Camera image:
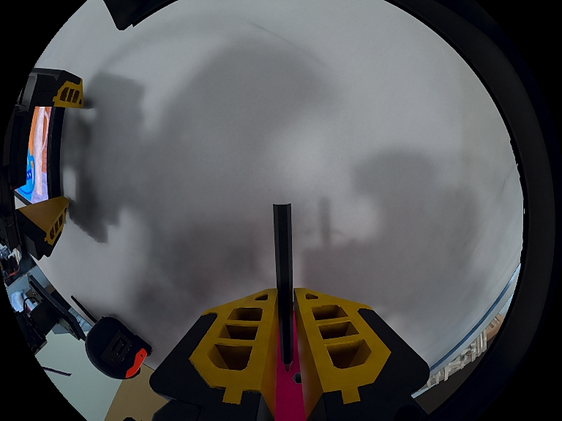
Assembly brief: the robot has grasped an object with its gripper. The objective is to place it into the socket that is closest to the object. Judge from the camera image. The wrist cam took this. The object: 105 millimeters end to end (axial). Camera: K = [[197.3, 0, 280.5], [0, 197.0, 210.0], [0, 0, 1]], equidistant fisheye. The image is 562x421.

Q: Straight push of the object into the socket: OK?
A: No. Tilt the object's back end 9.3 deg towards the camera, pivoting on its leading end. Move the object 8.1 mm right and 2.7 mm towards the camera. Then guide it straight in.
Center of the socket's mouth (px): (299, 378)
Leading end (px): (287, 371)
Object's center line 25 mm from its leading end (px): (286, 347)
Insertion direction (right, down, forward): [0.02, 0.95, 0.30]
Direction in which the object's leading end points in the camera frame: [0.04, 0.99, 0.14]
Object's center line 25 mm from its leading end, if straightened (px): (287, 352)
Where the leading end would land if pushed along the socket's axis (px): (287, 374)
